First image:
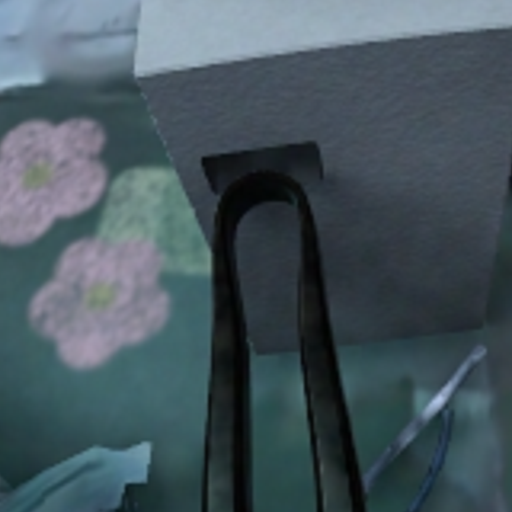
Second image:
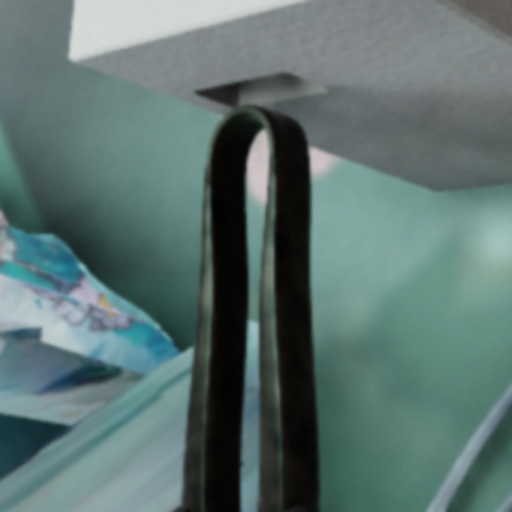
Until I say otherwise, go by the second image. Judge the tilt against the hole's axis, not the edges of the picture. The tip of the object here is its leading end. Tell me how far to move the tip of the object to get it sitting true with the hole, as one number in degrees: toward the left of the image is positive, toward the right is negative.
-2°
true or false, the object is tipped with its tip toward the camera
true
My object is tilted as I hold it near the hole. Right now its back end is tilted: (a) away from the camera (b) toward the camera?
a
